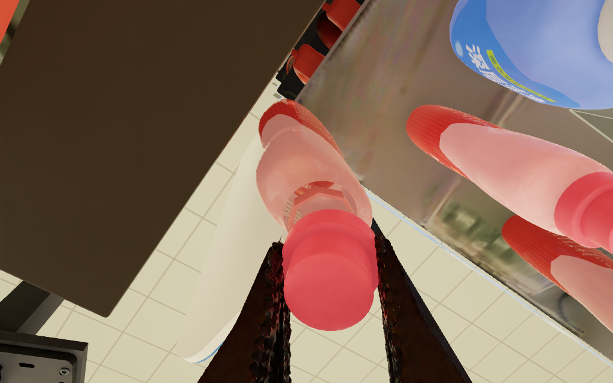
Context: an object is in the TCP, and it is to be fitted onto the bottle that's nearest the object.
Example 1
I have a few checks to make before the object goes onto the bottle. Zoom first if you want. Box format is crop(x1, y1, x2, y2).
crop(230, 160, 440, 370)
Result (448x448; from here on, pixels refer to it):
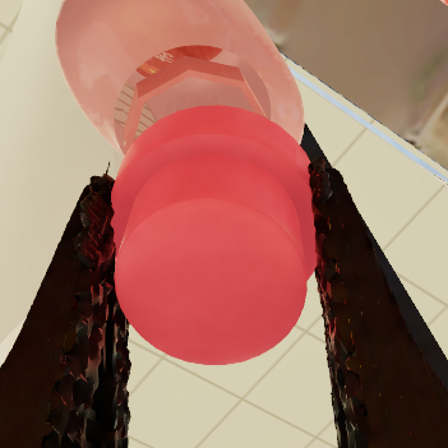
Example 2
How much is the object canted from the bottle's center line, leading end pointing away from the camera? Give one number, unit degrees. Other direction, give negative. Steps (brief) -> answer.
Leading end at [215, 202]
20 mm back along its center line: [211, 261]
If it were straight, that would be at [236, 272]
The difference has a component of 15.4 px nearer to the camera
At about 5.39 px/mm, that's 15.4 / 5.39 = 2.9 mm
Its rear end leans asin(2.9 / 20) = 8° that way, so its leading end points further from the camera
Answer: 8
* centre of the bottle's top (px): [197, 136]
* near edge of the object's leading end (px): [191, 107]
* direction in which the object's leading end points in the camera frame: [0.10, -0.28, 0.95]
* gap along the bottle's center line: 25.6 mm
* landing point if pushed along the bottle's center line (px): [197, 136]
